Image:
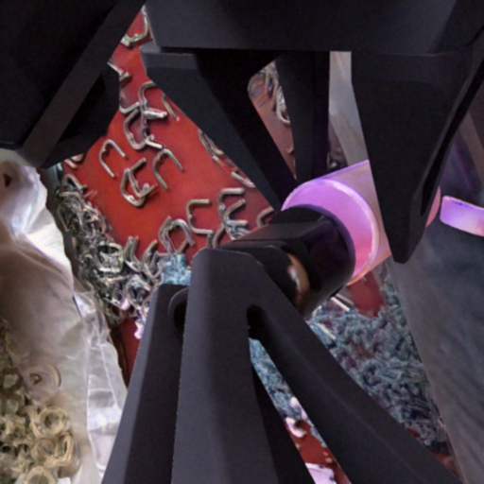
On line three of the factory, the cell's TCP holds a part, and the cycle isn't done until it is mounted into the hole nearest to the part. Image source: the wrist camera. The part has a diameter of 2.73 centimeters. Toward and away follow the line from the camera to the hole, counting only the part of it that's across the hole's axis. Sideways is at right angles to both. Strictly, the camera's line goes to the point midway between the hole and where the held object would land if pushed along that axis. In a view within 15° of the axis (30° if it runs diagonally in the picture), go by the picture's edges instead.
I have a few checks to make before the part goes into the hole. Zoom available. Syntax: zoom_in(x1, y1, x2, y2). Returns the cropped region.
zoom_in(170, 110, 400, 340)
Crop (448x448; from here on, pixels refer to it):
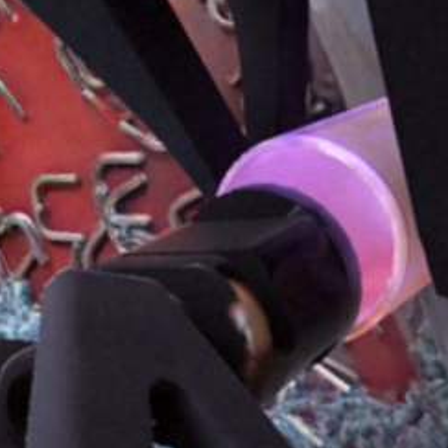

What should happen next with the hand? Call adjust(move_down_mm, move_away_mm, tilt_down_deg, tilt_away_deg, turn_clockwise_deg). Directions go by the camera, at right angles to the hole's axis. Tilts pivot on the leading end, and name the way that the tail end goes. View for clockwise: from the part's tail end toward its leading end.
adjust(-2.1, -4.1, -1, 1, 0)
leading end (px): [275, 274]
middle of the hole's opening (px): [301, 243]
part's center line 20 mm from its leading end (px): [204, 318]
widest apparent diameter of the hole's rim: 193 px
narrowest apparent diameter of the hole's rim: 166 px
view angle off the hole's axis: 31.1 degrees

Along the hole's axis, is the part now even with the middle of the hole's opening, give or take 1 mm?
no
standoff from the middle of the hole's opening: 3.7 mm
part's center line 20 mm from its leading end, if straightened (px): [201, 316]
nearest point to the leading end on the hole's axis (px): [289, 249]
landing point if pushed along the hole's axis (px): [287, 267]
